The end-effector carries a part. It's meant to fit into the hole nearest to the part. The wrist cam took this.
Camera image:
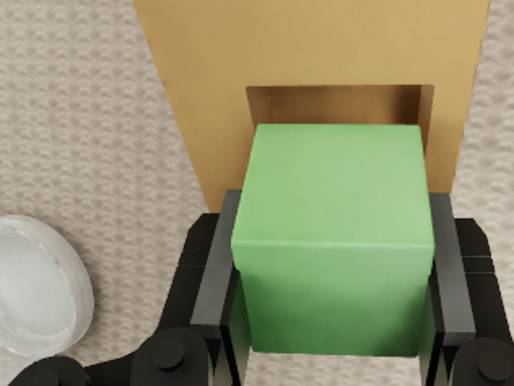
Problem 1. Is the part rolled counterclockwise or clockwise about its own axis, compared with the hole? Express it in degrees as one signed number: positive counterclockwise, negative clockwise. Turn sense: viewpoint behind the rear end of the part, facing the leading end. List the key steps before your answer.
Across its leading end, its midline runs from (264, 182) to (413, 184)
Matched to the hole, that would run from (264, 183) to (413, 183)
So it's rolled about 1° clockwise
=> -1

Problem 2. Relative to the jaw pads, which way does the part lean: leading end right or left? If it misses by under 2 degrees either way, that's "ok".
ok

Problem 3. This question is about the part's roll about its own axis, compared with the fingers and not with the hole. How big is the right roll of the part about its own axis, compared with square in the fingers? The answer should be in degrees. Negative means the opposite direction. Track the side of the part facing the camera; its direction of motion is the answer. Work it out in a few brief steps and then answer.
Across its leading end, its midline runs from (264, 182) to (413, 184)
Square in the fingers, that would run from (264, 181) to (413, 184)
So it's rolled about 1° left
=> -1

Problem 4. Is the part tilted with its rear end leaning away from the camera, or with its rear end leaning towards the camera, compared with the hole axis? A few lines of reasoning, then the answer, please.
If it were straight, the part would be seen about 52° from end-on
It's seen about 42° from end-on
Its rear end leans 52 - 42 = 10° towards the camera, so its leading end points away from the camera
=> towards

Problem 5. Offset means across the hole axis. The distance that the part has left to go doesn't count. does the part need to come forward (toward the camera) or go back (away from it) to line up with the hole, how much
forward, 4.1 mm

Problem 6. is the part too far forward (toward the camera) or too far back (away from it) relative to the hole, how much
too far back, 4.1 mm
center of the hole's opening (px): (341, 148)
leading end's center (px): (338, 183)
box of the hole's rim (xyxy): [244, 84, 435, 198]
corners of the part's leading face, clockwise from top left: (257, 121), (420, 123), (408, 235), (271, 232)
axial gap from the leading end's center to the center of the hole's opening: 7.6 mm
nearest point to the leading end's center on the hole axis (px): (340, 172)
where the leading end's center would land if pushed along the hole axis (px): (339, 159)
